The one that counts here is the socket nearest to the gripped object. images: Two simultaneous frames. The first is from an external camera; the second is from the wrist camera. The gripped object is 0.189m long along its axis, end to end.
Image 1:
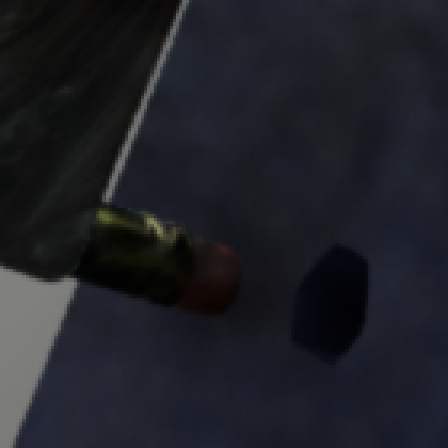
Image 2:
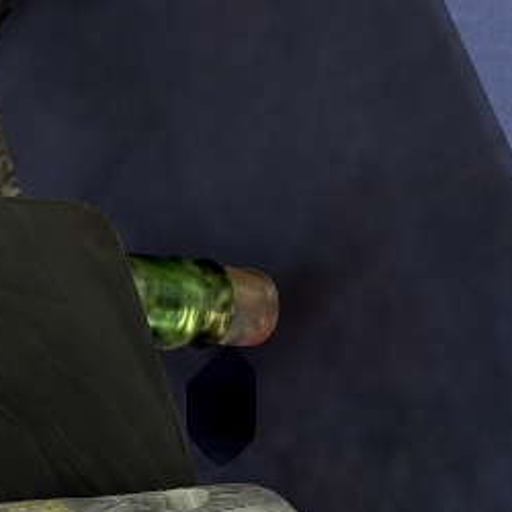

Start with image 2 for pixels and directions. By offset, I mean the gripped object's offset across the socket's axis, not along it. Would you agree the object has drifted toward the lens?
Yes
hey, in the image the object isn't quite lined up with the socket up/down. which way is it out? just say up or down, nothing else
up
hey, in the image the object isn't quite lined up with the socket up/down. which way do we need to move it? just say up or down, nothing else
down
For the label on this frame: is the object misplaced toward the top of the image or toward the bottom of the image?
Top
